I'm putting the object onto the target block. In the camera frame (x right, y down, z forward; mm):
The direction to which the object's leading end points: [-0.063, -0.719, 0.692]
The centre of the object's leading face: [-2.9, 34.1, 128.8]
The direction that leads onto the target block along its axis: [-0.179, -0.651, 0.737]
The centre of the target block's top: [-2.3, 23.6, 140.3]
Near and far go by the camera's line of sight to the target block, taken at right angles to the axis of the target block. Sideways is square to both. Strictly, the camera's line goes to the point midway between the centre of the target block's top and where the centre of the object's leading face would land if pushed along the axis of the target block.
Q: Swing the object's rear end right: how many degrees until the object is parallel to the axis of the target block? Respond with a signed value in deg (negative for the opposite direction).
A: 7.2
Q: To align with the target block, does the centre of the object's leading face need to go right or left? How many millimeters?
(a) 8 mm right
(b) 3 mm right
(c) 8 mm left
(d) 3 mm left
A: b
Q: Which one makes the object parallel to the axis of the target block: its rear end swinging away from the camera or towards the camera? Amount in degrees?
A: towards, 3.9°
